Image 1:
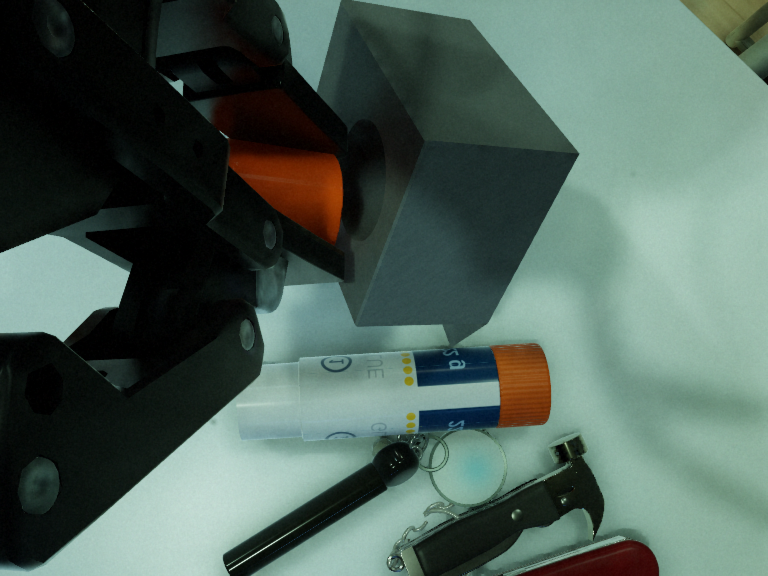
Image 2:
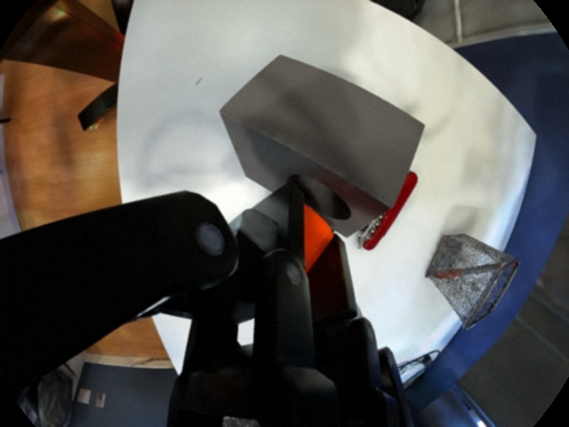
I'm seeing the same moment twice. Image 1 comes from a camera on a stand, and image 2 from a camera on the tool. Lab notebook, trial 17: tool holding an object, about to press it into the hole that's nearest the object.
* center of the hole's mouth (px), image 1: (360,180)
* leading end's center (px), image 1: (323,210)
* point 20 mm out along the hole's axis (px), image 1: (276,175)
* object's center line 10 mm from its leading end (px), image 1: (282,205)
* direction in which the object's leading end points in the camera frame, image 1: [0.92, 0.08, 0.39]
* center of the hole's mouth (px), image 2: (318,198)
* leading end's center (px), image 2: (306,218)
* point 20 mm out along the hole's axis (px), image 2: (289,243)
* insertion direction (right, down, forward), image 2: [0.54, -0.81, 0.21]
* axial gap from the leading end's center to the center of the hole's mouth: 6.4 mm
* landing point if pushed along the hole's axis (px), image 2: (313,205)
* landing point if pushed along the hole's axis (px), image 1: (348,211)

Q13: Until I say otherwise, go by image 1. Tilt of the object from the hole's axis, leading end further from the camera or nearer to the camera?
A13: nearer

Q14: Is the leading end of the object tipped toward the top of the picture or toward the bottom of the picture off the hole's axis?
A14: down

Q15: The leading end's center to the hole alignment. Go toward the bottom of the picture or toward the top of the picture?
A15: up

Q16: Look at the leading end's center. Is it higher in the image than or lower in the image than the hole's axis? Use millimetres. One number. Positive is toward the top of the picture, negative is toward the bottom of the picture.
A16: -7.4

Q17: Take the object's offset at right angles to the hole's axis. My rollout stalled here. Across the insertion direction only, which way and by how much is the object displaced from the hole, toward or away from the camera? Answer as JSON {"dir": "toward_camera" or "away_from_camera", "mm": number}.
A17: {"dir": "away_from_camera", "mm": 6.2}

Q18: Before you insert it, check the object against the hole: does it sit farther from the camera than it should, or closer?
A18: Farther

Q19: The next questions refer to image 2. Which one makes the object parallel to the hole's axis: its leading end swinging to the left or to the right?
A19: left

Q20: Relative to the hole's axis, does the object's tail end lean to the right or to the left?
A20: left
